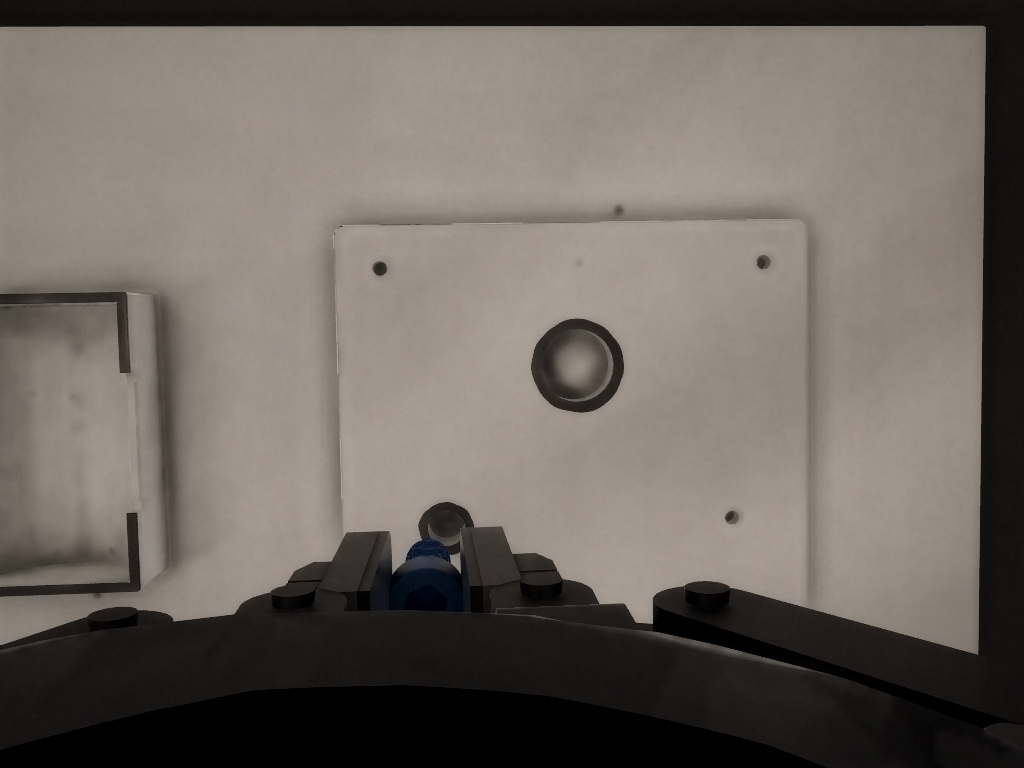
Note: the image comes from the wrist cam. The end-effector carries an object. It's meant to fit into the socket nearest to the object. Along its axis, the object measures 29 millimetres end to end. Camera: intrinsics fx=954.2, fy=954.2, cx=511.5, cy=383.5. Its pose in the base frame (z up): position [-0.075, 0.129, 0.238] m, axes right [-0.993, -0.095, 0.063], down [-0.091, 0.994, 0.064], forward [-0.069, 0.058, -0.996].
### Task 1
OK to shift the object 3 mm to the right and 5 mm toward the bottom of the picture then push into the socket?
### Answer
Yes. It's already straight, so go ahead.
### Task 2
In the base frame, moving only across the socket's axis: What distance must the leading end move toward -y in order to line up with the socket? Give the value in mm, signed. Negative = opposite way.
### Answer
-5
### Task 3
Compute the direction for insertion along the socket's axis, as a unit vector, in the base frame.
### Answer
[0.00, 0.00, -1.00]
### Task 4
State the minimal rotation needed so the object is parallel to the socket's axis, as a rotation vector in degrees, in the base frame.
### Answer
[0, 1, 0]
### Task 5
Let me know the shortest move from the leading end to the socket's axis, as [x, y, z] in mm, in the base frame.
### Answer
[-3.5, 4.8, 0.0]
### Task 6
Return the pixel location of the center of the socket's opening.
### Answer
[446, 528]
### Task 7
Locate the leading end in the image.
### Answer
[428, 560]
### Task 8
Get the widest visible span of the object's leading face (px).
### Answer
45 px
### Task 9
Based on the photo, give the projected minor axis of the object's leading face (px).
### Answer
43 px
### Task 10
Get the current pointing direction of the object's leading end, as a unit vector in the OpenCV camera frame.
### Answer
[-0.08, -0.07, 0.99]
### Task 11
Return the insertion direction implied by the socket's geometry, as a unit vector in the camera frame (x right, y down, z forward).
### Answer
[-0.06, -0.06, 1.00]
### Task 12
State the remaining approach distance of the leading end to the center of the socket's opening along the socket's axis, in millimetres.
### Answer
Unclear from nearly end-on: probably 46 to 70 mm. A side view would settle it.
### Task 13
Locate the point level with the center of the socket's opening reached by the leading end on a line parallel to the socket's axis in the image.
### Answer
[433, 507]
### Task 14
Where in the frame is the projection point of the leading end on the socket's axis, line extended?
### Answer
[445, 588]
